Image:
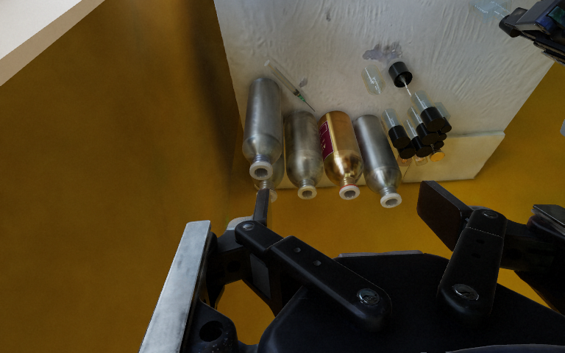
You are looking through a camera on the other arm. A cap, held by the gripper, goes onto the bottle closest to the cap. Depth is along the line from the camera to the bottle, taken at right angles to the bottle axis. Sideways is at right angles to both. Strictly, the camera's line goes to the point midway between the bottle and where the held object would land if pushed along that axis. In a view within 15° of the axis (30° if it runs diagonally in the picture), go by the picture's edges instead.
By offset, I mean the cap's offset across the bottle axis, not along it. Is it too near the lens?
Yes
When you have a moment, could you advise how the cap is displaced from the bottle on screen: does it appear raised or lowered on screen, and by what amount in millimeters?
Lowered, 2 mm
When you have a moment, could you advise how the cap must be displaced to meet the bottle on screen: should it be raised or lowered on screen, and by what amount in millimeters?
Raised, 2 mm
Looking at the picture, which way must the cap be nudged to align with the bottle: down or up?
Up
